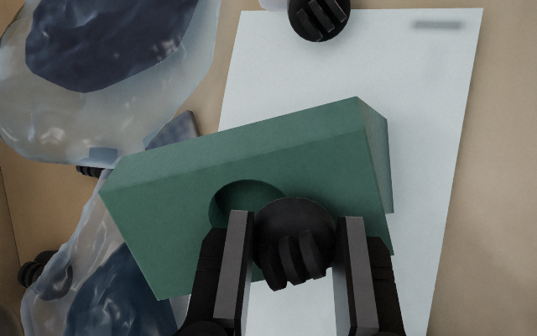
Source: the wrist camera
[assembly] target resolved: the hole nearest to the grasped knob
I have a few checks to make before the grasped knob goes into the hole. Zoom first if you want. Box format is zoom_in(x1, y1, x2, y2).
zoom_in(150, 76, 410, 336)
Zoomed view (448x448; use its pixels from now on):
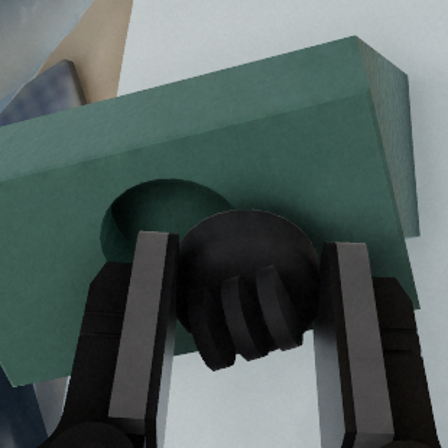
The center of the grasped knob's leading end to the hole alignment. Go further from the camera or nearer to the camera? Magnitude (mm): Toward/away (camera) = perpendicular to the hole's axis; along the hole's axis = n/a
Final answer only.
nearer, 1.5 mm
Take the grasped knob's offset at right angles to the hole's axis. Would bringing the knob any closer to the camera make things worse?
No
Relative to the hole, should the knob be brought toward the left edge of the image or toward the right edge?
It should be brought toward the left edge.
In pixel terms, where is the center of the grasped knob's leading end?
(245, 268)
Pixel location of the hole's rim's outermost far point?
(169, 299)
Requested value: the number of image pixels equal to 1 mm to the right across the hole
5.3
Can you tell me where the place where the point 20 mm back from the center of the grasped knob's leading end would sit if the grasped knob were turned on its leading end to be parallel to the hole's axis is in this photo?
(243, 342)
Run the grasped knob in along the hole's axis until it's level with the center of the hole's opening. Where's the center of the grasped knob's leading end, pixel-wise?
(246, 255)
